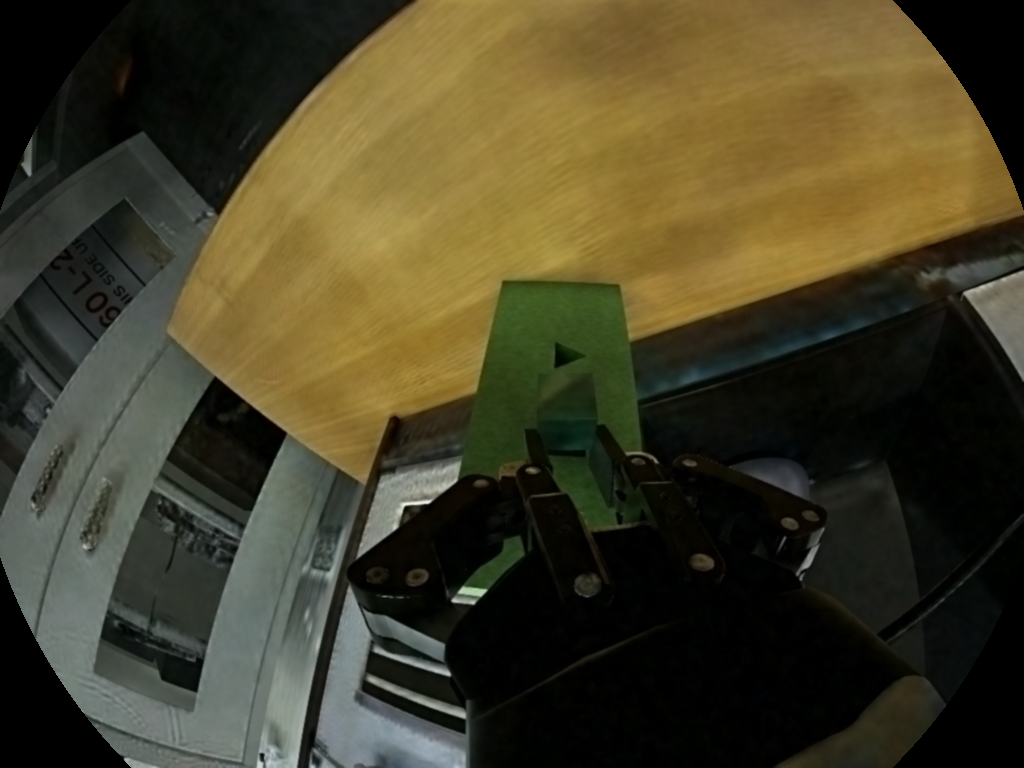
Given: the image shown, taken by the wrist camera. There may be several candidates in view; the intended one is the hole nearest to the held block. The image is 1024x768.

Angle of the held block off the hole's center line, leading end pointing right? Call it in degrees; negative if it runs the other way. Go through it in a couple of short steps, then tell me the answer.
Leading end at x=564, y=427
20 mm back along its center line: x=565, y=402
If it were straight, that would be at x=566, y=402
The difference has a component of 0.2 px left
At about 2.28 px/mm, that's 0.2 / 2.28 = 0.1 mm
Its back end leans asin(0.1 / 20) = 0° that way
Answer: 0
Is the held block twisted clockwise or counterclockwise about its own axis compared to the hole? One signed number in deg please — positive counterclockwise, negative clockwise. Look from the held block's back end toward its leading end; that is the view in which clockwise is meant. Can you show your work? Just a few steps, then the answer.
Across its leading end, its midline runs from x=537, y=428 to x=590, y=427
Matched to the hole, that would run from x=537, y=426 to x=590, y=429
So it's rolled about 4° counterclockwise
Answer: 4
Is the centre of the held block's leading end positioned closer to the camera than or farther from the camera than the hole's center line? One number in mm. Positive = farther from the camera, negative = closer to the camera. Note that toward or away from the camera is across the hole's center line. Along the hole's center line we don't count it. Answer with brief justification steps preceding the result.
Leading end at x=564, y=427, hole at x=562, y=433
Gap along the axis ≈ 18.4 mm
Pushed straight in, it lands at x=562, y=447
Its miss has a component of 13.9 px closer to the camera
Scale that way ≈ 1.62 px/mm
Offset = 13.9 / 1.62 = 8.6 mm
Answer: -8.6
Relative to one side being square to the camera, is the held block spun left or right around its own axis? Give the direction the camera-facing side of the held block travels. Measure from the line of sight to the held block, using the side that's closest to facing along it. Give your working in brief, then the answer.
Across its leading end, its midline runs from x=537, y=428 to x=590, y=427
Square to the camera, that would run from x=537, y=425 to x=590, y=429
So it's rolled about 6° right
Answer: right
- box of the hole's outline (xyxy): [534, 410, 588, 457]
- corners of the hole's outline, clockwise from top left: x=538, y=410, x=588, y=413, x=588, y=457, x=534, y=454
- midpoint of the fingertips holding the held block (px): x=563, y=446
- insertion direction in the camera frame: [0.07, 0.64, 0.76]
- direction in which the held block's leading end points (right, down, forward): [0.07, 0.65, 0.76]
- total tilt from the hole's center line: 1°
